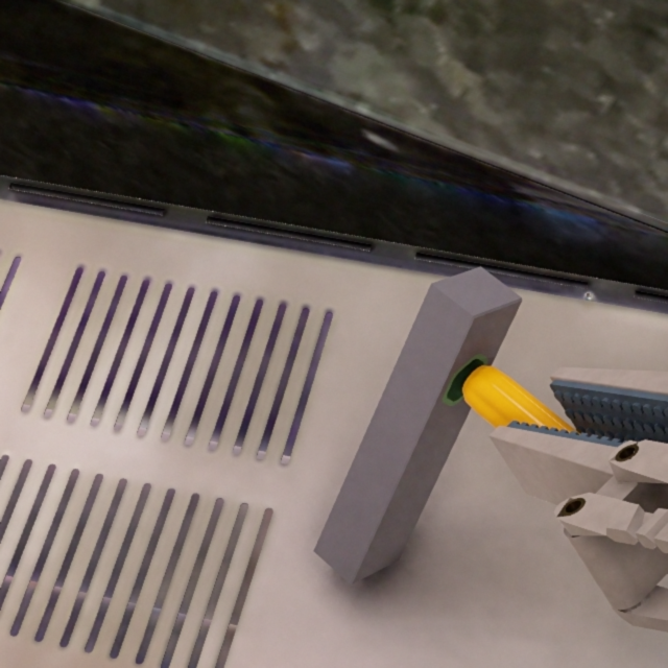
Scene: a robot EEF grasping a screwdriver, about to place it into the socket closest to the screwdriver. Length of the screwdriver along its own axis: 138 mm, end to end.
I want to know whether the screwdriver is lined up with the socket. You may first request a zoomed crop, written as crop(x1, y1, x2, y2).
crop(410, 320, 540, 450)
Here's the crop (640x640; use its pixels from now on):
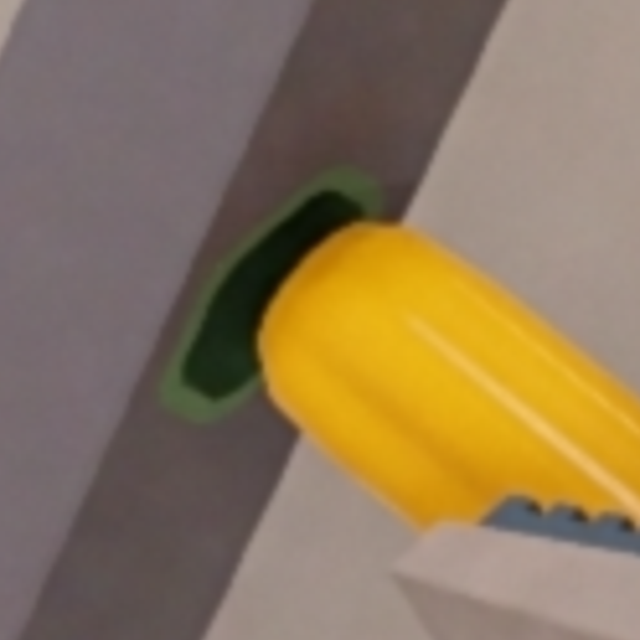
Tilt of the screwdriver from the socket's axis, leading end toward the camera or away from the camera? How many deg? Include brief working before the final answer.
If it were straight, the screwdriver would be seen about 69° from end-on
It's seen about 71° from end-on
Its tail end leans 71 - 69 = 2° away from the camera, so its leading end points toward the camera
=> 2° toward
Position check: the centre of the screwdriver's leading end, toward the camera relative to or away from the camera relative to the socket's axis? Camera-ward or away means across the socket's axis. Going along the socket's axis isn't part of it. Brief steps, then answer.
Leading end at [308, 284], socket at [273, 295]
Gap along the axis ≈ 2.5 mm
Pushed straight in, it lands at [274, 257]
Its miss has a component of 22.9 px toward the camera
Scale that way ≈ 6.73 px/mm
Offset = 22.9 / 6.73 = 3.4 mm
=> Toward
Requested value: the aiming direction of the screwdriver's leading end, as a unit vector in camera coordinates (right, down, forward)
[-0.70, -0.59, 0.39]
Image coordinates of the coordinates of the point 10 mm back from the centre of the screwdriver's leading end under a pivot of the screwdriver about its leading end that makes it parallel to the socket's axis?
[444, 392]
